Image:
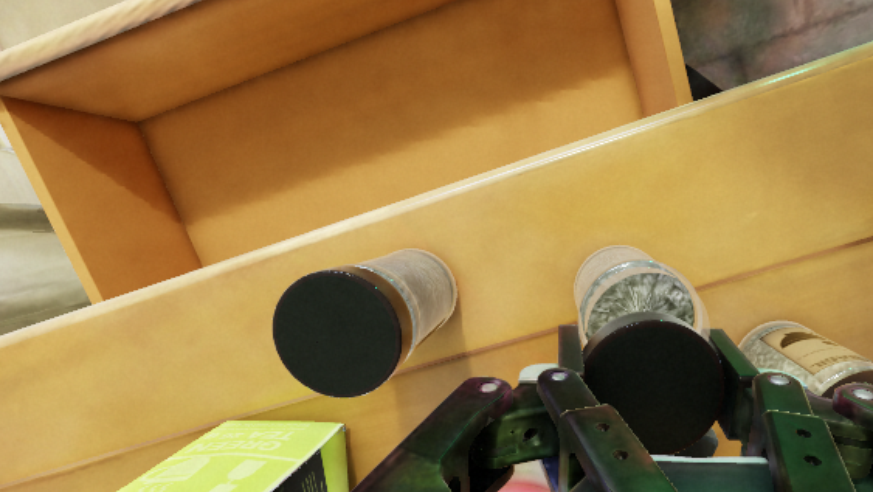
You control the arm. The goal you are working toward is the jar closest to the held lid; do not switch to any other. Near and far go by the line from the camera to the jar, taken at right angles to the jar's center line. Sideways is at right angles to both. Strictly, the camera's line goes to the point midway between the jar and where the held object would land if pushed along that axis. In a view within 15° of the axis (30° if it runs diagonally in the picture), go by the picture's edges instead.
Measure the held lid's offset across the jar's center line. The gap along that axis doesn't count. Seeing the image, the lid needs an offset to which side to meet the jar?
The right

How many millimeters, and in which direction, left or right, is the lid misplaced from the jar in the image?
8.0 mm, left

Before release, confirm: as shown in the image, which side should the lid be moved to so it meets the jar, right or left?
Right

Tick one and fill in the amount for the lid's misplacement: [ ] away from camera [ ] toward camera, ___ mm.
Away from camera, 12.1 mm
